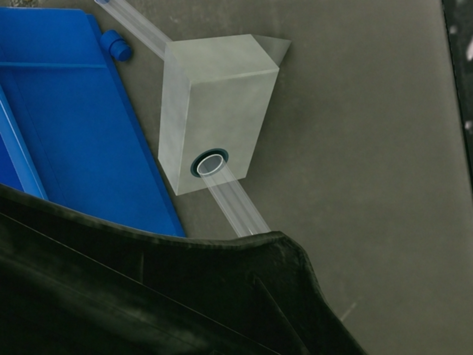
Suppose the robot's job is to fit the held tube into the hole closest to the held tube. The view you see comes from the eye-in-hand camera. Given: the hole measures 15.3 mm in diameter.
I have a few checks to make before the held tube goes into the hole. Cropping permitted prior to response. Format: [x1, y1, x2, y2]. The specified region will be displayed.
[150, 100, 300, 250]
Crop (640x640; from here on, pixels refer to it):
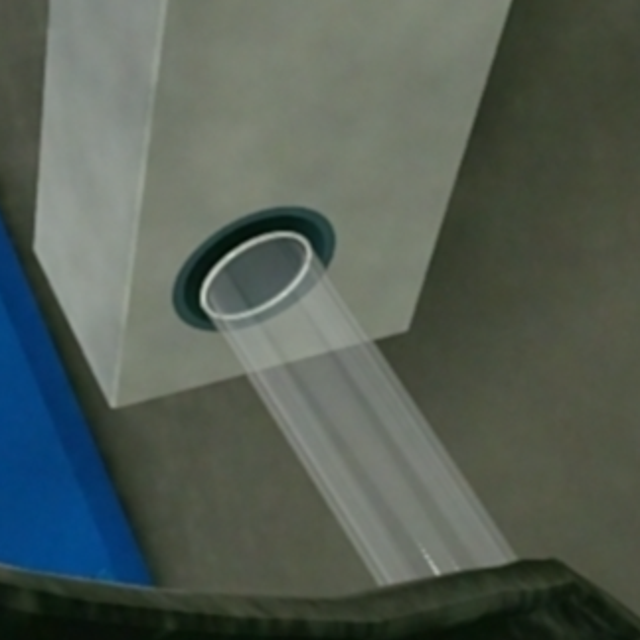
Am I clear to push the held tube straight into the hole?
No. Tilt the held tube's back end 2° to the left and 3° nearer to the camera, pivoting on its leading end. Then guide it straight in.
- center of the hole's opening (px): (255, 270)
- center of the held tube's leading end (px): (256, 275)
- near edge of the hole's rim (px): (232, 230)
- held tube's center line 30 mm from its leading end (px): (409, 512)
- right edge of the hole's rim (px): (322, 232)
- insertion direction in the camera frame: [-0.44, -0.73, 0.52]
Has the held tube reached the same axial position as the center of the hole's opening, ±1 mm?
yes
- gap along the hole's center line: 0.8 mm
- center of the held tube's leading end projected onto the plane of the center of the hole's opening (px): (252, 269)
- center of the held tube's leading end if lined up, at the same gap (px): (258, 276)
